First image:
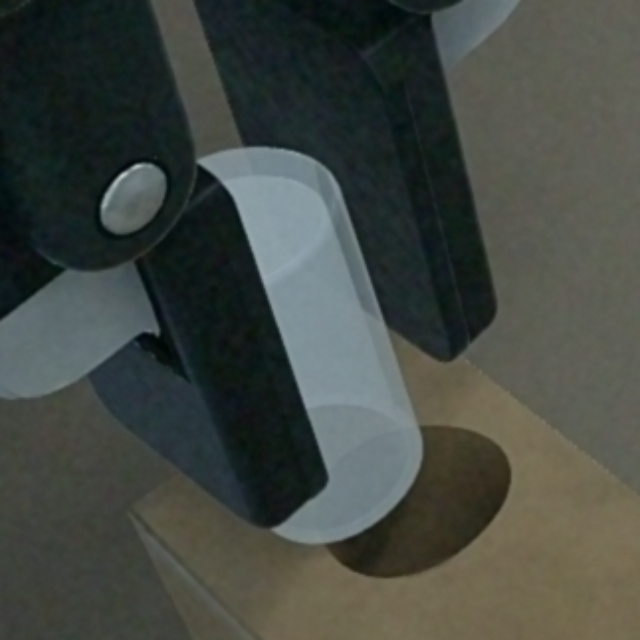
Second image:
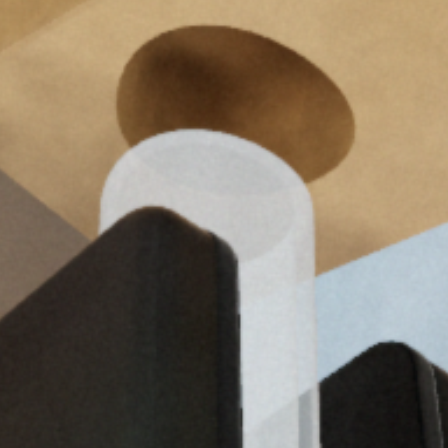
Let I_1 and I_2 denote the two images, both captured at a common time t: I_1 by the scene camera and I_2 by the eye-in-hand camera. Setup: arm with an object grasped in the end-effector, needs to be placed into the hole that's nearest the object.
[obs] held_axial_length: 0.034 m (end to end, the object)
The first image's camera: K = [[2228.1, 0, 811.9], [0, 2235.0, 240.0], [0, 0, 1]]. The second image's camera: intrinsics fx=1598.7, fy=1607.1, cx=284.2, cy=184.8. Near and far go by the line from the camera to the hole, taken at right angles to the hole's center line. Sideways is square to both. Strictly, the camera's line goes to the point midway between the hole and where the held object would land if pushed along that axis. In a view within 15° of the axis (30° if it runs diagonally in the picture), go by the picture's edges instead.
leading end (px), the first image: (331, 465)
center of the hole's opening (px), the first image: (411, 496)
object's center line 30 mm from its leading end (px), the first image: (255, 248)
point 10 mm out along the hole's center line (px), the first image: (382, 419)
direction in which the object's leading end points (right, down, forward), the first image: [0.03, 0.63, 0.77]
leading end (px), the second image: (203, 208)
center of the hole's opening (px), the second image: (231, 116)
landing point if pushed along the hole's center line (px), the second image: (210, 173)
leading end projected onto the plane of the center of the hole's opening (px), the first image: (342, 491)

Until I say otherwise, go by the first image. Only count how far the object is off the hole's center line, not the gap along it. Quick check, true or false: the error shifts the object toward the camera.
False

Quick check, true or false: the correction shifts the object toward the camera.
True

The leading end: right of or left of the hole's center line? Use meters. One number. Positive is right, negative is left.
-0.0054

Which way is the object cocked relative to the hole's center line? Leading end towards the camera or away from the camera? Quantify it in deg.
away, 10°

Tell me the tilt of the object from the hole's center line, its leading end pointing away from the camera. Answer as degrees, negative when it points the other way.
10

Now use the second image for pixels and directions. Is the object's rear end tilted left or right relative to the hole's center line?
right

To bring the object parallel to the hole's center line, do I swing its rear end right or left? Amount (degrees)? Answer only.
left, 8°
